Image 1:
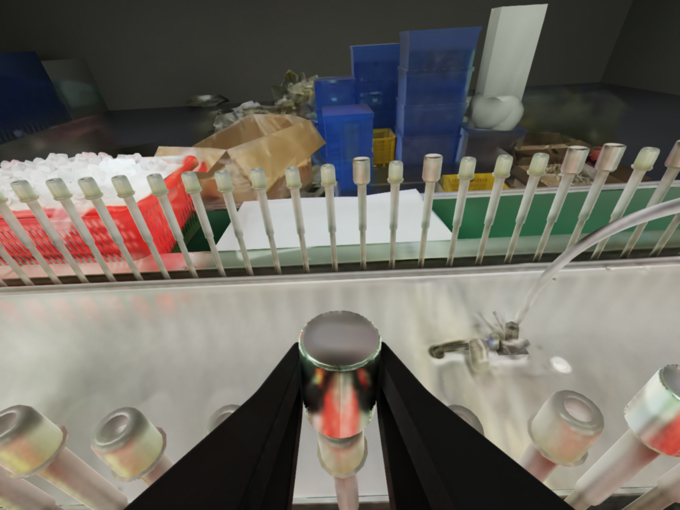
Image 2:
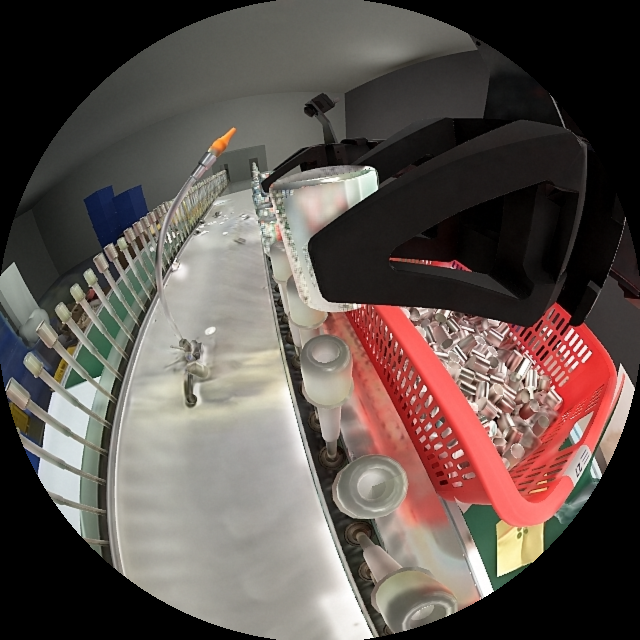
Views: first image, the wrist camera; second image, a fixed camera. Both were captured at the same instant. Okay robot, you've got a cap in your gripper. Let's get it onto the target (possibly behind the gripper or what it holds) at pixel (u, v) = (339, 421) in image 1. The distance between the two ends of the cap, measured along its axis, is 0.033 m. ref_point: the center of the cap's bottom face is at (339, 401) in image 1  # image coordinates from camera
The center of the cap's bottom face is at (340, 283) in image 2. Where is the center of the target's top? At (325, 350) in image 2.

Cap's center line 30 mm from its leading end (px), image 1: (340, 340)
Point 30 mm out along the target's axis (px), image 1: (335, 382)
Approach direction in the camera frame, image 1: [0.05, 0.81, 0.59]
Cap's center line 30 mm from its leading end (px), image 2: (323, 181)
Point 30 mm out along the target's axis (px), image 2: (323, 282)
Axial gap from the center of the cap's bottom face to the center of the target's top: 0.0274 m
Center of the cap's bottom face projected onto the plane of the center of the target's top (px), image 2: (339, 343)
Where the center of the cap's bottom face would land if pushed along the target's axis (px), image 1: (342, 435)

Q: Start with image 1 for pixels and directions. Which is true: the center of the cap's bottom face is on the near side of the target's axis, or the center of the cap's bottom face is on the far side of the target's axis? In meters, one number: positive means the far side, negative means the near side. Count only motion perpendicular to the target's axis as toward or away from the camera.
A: -0.0060

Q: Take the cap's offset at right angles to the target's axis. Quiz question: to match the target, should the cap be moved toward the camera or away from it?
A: Away from it

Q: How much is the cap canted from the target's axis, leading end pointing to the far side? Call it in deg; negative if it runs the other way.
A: -7

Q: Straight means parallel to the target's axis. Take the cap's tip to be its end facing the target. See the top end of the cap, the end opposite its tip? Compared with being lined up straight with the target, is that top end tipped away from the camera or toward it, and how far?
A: Away from the camera, 7 degrees.

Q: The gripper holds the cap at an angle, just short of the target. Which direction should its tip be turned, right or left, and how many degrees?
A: Right, 4 degrees

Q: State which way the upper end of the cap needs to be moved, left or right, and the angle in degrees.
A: Left, 4 degrees

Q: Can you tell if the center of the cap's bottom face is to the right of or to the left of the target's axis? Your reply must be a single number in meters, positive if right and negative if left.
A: 0.0009

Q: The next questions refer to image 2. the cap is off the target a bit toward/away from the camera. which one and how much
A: away, 3.2 mm

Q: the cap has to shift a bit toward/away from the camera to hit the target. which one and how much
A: toward, 3.2 mm

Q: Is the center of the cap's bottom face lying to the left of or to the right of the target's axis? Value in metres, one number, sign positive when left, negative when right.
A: -0.0051
